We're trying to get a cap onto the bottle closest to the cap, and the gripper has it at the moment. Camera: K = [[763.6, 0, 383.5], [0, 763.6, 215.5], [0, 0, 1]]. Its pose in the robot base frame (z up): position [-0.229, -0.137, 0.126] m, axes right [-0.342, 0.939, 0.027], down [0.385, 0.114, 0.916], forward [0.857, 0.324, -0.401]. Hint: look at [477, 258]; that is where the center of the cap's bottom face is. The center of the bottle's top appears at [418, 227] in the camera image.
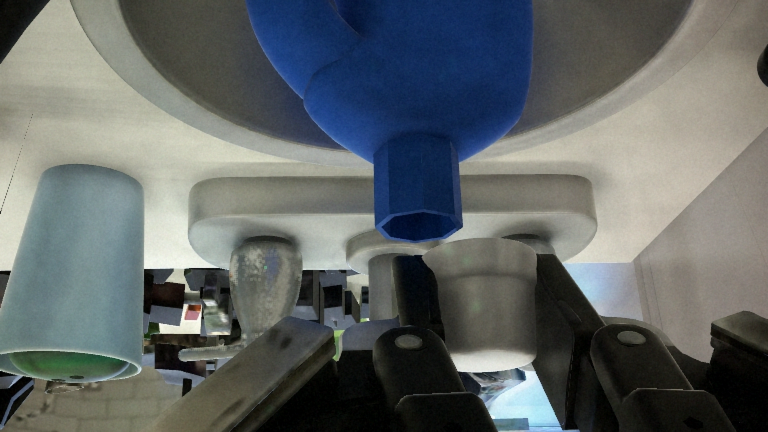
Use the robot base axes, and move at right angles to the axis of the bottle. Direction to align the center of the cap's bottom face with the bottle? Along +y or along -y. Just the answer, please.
-y
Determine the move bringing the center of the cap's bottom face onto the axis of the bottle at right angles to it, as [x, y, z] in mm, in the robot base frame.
[7.4, -10.5, 0.0]
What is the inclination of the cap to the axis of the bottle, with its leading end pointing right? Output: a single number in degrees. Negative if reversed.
0.5
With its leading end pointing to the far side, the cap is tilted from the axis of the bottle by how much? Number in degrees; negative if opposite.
0.3
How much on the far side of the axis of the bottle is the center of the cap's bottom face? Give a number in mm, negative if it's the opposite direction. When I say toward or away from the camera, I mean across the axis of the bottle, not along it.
-2.2
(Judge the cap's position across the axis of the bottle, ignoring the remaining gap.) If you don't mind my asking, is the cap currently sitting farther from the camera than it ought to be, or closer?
closer
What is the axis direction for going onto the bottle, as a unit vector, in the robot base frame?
[0.00, 0.00, -1.00]
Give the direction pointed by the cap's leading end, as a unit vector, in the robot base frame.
[0.00, 0.01, -1.00]
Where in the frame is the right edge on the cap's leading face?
[536, 255]
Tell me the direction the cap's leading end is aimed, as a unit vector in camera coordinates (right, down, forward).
[-0.02, -0.91, 0.41]
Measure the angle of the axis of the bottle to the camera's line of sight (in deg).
67.3
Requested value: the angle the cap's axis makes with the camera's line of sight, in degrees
69.6
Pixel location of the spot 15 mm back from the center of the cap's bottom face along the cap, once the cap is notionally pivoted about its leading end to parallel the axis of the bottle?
[483, 325]
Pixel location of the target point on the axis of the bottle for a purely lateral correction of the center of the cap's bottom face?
[420, 265]
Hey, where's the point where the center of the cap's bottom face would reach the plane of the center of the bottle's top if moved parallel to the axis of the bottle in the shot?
[474, 220]
